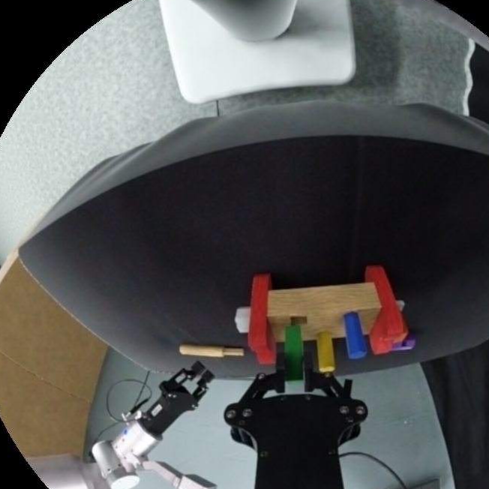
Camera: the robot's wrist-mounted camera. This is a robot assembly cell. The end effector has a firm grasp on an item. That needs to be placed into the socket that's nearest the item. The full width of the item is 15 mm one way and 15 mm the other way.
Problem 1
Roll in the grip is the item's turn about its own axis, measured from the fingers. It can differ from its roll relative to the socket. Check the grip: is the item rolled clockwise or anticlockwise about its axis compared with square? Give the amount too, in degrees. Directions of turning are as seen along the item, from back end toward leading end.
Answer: Unclear from this view: somewhere between 13° clockwise and 17° anticlockwise. A closer look or another angle would help.

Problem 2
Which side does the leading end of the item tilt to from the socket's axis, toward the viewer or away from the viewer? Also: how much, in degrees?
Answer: 1° toward

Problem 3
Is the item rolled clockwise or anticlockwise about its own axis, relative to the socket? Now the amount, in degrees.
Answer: Can't tell exactly from this view: probably between 5° clockwise and 25° anticlockwise. A closer look or another angle would help.

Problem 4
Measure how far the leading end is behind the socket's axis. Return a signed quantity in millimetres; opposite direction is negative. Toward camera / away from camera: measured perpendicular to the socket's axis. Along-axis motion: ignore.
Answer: 6.7

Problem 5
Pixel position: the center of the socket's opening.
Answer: [299, 320]

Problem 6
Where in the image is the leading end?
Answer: [293, 328]

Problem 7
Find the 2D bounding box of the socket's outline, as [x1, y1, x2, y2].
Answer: [290, 316, 307, 325]

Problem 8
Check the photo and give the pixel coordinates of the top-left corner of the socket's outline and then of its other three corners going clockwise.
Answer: [290, 317], [307, 316], [307, 324], [291, 325]

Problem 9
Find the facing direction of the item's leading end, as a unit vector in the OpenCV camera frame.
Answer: [-0.01, -0.76, 0.65]

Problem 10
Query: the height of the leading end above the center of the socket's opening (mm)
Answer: 4.3

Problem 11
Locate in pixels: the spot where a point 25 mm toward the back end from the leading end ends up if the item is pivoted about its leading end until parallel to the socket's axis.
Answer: [294, 352]

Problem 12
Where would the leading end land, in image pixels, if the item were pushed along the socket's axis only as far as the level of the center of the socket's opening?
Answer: [293, 324]

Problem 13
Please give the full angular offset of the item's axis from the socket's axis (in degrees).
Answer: 1
